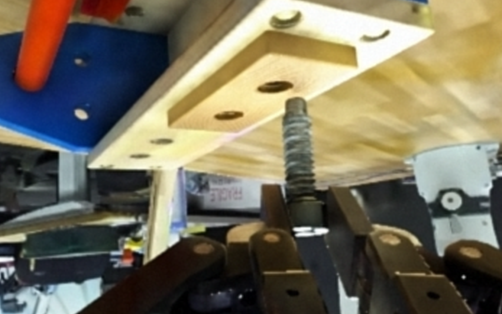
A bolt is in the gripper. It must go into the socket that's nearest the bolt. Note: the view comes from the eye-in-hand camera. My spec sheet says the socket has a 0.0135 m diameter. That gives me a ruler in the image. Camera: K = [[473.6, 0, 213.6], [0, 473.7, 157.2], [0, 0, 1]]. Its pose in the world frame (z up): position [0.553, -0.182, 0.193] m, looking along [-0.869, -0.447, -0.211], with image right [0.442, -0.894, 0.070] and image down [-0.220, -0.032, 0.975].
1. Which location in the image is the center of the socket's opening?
(275, 87)
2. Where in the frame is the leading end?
(295, 100)
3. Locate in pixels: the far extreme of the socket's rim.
(276, 93)
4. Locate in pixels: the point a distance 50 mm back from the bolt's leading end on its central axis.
(303, 229)
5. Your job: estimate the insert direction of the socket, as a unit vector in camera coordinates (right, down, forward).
[-0.07, -0.97, 0.21]
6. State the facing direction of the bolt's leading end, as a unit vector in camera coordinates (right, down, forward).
[-0.01, -0.96, 0.29]
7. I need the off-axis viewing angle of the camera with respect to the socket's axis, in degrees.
70.1°
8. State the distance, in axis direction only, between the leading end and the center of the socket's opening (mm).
5 mm
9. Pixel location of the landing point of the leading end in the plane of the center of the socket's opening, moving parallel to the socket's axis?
(294, 89)
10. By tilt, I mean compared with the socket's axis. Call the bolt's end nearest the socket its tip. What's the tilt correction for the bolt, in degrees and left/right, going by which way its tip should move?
2.7° left
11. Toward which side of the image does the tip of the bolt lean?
Right
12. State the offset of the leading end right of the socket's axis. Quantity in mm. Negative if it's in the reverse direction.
+7
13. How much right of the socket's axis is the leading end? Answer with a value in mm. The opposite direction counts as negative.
+7
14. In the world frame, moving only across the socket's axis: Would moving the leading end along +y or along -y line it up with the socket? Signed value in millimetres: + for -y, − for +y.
-8
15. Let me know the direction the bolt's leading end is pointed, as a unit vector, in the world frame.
[-0.04, -0.09, -0.99]
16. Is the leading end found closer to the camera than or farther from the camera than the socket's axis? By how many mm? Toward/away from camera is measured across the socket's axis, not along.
farther, 4 mm
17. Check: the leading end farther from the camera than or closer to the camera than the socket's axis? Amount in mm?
farther, 4 mm
